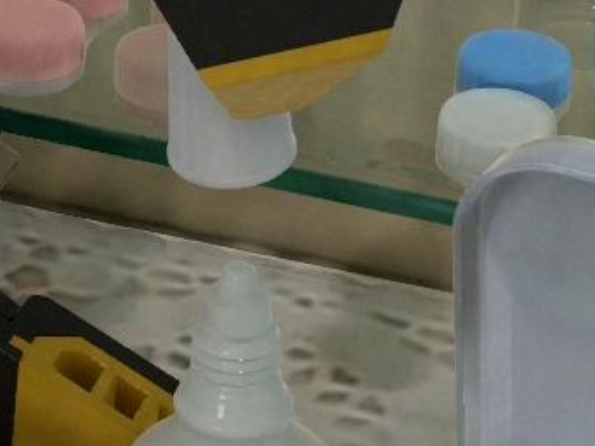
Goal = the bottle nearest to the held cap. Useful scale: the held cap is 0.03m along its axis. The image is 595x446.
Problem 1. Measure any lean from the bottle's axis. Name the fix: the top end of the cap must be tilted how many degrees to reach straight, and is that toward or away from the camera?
3 degrees away from the camera
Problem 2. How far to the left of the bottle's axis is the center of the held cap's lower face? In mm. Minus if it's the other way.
2.1
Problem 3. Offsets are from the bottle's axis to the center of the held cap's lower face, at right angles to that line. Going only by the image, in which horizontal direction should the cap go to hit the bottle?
Rightward
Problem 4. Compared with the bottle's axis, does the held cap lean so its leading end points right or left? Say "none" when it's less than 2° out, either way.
Right
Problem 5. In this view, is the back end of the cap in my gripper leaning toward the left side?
Yes
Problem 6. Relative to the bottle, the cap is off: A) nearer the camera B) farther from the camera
A
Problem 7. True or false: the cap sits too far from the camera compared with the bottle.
False
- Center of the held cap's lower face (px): [232, 154]
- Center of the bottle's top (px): [239, 266]
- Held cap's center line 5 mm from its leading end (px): [230, 132]
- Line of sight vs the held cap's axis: 57°
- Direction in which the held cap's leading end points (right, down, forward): [0.02, 0.79, 0.61]
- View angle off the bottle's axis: 58°
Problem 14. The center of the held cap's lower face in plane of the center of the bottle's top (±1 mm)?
No
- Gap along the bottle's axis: 27.6 mm
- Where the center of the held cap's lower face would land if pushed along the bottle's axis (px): [228, 275]
